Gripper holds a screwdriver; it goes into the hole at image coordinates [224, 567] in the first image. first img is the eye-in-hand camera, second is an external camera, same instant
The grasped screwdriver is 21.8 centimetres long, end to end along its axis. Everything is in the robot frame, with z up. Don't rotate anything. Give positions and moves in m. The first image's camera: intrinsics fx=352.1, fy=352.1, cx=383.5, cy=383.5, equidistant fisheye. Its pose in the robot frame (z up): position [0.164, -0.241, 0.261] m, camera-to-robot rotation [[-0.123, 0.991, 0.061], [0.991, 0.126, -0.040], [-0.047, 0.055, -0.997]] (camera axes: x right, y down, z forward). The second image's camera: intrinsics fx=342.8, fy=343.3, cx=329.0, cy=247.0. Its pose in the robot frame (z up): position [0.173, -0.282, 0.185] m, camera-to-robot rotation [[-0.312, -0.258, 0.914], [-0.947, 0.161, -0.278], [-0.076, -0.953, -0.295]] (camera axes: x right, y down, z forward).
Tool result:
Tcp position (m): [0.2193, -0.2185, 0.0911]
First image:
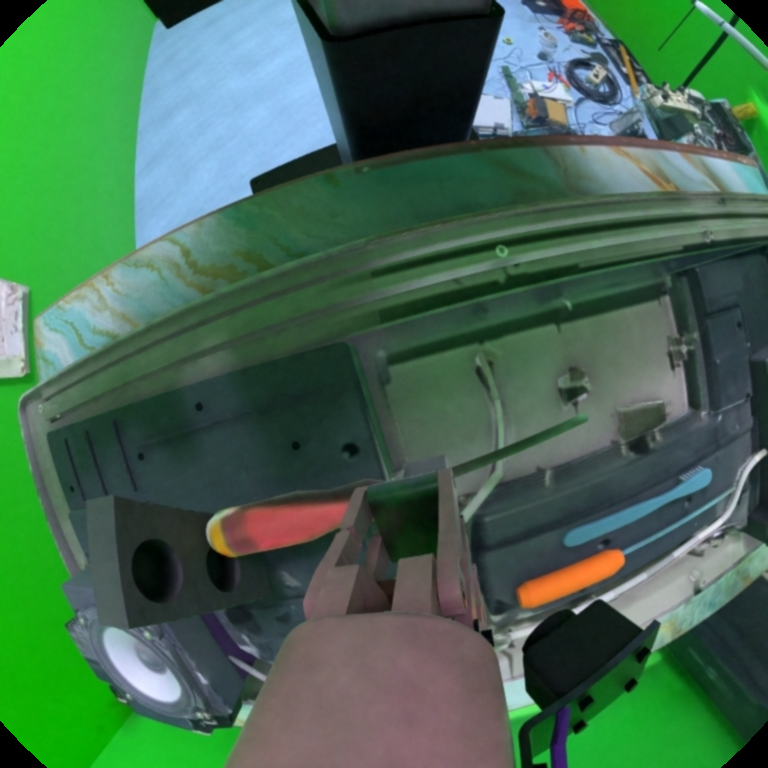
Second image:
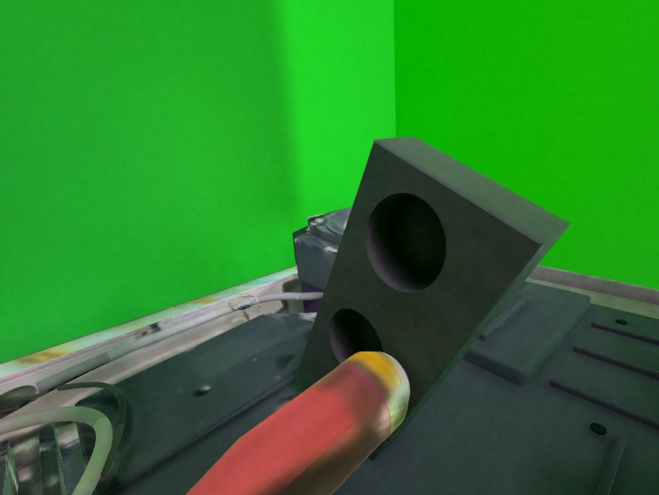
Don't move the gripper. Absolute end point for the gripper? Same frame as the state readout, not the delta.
[0.2193, -0.2185, 0.0911]
